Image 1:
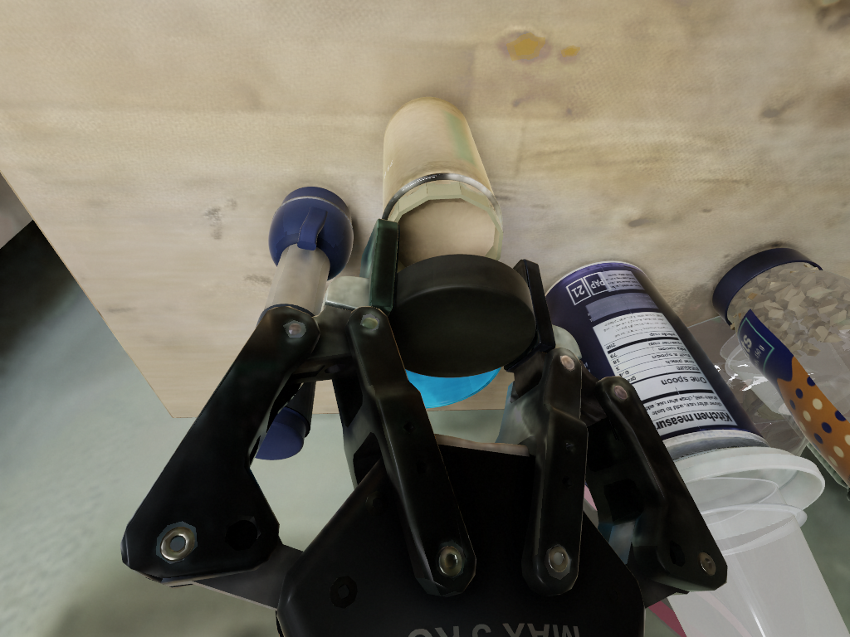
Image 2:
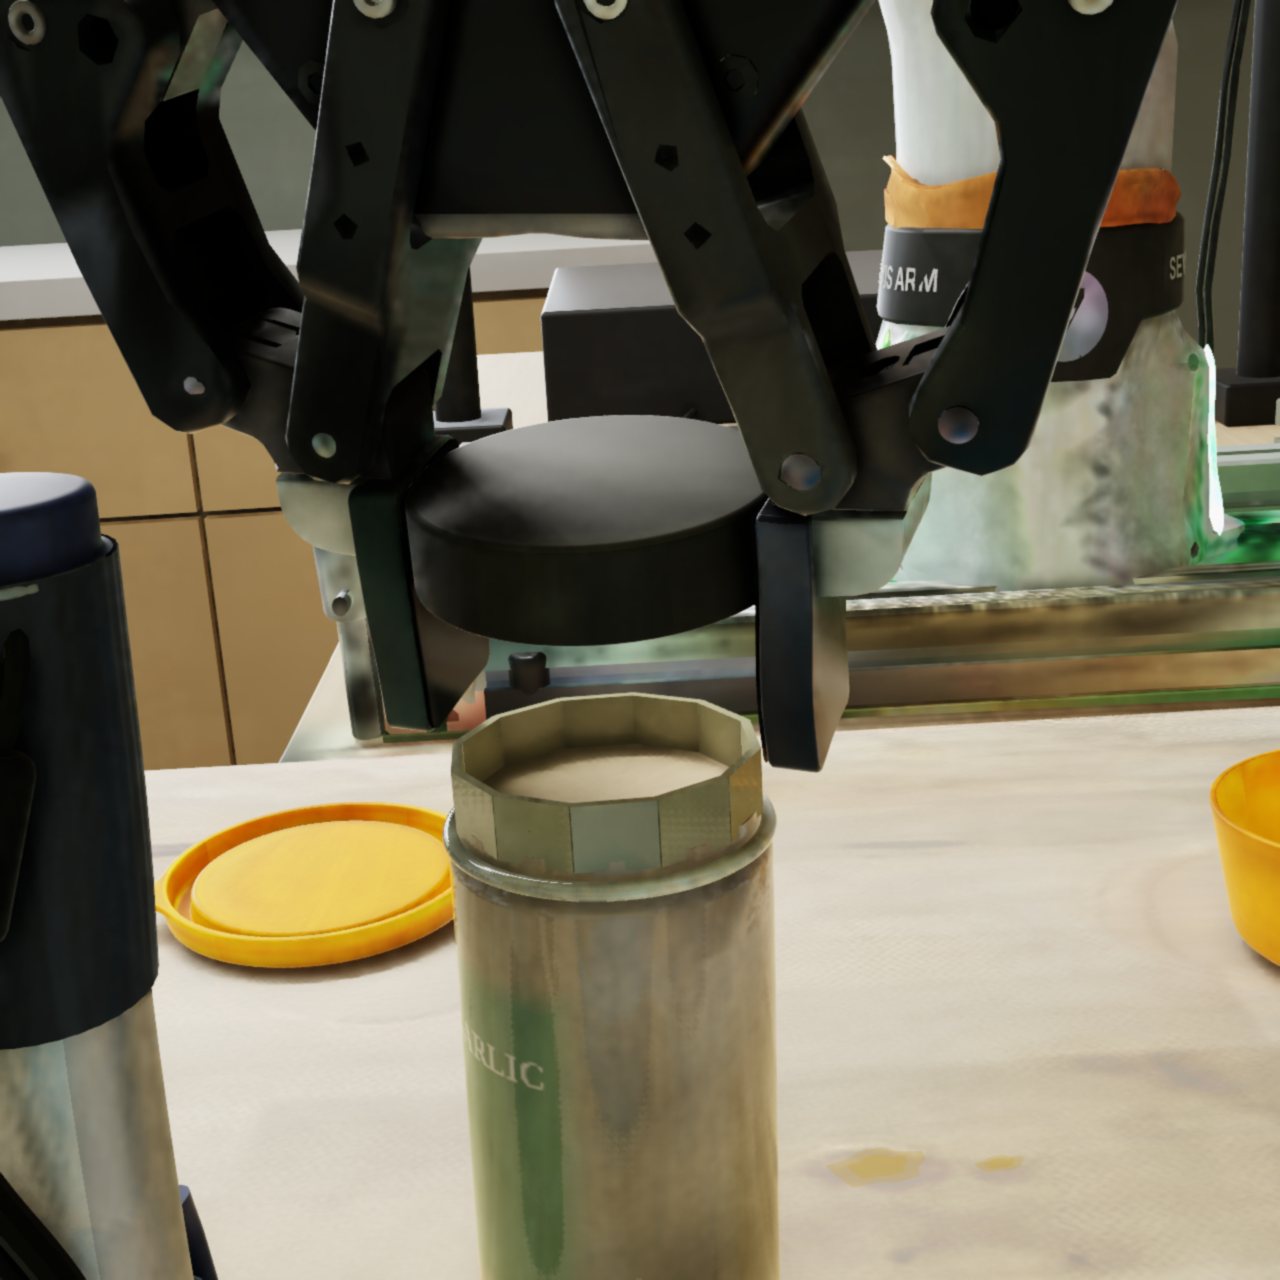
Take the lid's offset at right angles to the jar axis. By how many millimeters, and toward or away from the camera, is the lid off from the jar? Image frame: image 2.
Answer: 4.9 mm toward the camera.

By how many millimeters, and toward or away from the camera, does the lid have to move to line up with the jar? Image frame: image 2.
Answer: 4.9 mm away from the camera.

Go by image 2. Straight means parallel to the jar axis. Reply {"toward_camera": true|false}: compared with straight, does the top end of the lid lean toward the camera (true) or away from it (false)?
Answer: {"toward_camera": true}

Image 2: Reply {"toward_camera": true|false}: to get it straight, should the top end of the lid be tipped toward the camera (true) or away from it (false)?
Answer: {"toward_camera": false}

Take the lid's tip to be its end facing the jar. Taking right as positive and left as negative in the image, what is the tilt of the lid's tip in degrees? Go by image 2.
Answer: 1.9°

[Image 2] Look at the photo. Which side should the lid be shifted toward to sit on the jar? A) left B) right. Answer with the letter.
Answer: A

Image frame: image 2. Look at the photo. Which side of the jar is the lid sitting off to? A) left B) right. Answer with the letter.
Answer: B

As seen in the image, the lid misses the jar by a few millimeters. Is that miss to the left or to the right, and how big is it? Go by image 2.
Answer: To the right, 1.4 mm
